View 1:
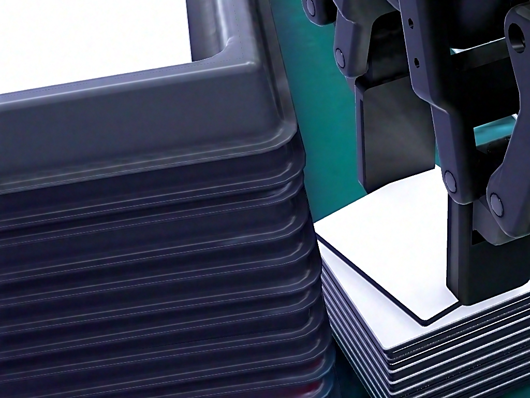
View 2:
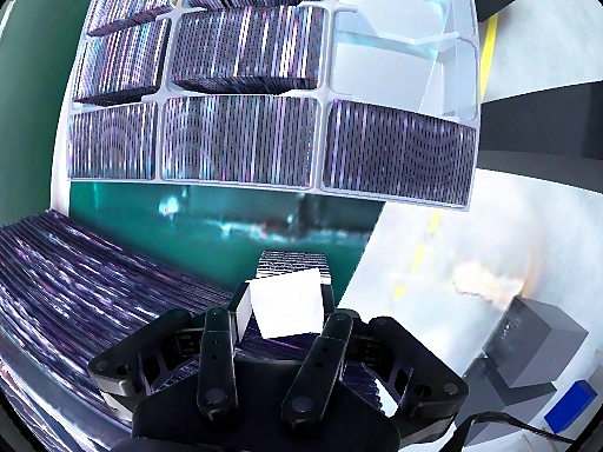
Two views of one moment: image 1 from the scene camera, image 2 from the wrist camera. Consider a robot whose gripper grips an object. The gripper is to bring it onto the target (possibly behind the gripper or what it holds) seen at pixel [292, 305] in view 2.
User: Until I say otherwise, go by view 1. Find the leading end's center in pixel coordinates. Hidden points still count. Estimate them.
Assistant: [427, 241]
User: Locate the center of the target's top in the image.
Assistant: [420, 261]
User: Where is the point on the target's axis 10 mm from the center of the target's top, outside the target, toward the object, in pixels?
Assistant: [418, 234]
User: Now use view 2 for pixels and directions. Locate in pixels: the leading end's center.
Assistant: [289, 304]
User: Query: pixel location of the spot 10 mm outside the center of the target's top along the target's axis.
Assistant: [291, 314]
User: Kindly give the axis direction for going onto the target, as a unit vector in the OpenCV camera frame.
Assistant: [0.04, -0.27, 0.96]
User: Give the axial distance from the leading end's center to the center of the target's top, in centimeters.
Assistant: 0.43
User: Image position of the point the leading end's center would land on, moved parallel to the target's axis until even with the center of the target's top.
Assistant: [289, 301]
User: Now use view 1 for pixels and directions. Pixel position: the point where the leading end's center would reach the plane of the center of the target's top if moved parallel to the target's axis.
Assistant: [428, 253]
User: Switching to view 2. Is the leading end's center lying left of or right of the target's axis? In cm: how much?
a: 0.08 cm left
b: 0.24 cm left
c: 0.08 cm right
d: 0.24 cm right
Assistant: b
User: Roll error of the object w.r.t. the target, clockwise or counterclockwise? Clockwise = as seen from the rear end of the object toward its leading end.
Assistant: Counterclockwise
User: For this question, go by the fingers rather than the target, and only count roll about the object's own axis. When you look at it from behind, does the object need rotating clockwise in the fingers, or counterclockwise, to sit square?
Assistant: clockwise
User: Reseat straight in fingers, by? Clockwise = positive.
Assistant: +13°
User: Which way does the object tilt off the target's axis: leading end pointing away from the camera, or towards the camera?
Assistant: Away
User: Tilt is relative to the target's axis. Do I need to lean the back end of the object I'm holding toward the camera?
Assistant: No.
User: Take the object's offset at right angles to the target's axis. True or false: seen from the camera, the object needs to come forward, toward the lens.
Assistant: False
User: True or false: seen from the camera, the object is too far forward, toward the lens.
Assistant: True
